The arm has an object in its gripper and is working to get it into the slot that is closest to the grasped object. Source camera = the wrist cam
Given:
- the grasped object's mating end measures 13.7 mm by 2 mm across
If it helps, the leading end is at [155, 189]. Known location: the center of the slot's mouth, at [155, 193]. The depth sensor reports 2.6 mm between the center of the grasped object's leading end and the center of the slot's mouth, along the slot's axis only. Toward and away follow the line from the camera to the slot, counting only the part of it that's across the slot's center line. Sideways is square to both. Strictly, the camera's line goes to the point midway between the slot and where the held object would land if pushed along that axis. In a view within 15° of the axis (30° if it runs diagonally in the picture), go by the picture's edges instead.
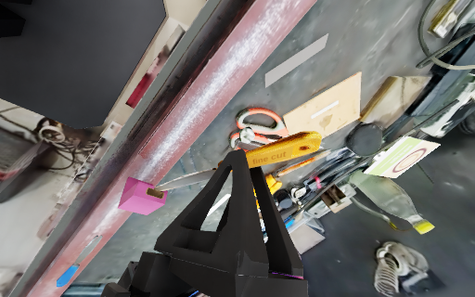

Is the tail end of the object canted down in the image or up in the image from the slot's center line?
down

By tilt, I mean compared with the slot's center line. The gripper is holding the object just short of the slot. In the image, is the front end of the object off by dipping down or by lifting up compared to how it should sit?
up

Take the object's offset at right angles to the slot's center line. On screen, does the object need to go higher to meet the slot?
No

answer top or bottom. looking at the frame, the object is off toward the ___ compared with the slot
top

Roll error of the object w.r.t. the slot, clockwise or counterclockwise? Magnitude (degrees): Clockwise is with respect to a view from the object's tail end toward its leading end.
clockwise, 1°

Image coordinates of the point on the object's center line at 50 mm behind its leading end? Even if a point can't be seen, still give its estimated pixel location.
[181, 182]

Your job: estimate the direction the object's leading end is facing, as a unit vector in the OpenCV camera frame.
[-0.79, 0.29, 0.54]

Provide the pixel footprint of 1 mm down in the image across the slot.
0.8

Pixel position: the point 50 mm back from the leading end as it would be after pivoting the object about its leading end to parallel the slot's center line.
[177, 173]

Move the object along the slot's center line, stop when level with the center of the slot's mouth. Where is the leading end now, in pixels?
[154, 190]
